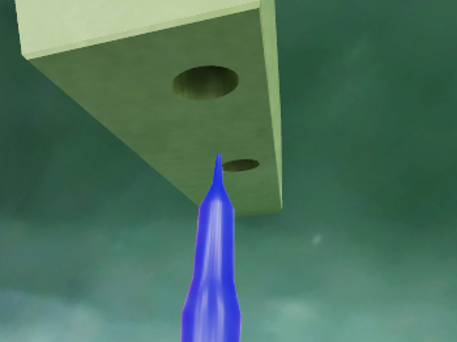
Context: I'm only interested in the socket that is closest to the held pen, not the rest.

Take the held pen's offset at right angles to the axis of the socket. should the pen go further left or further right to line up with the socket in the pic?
further left
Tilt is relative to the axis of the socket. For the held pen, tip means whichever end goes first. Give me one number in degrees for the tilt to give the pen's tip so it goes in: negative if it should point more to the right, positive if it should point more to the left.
+5.4°
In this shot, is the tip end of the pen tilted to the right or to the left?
It's tilted to the right.
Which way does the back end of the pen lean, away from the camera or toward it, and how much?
Toward the camera, 9.2 degrees.
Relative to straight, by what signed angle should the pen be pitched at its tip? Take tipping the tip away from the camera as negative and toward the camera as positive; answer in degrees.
+9.2°
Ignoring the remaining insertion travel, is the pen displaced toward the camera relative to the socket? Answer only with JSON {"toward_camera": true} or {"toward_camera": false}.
{"toward_camera": true}
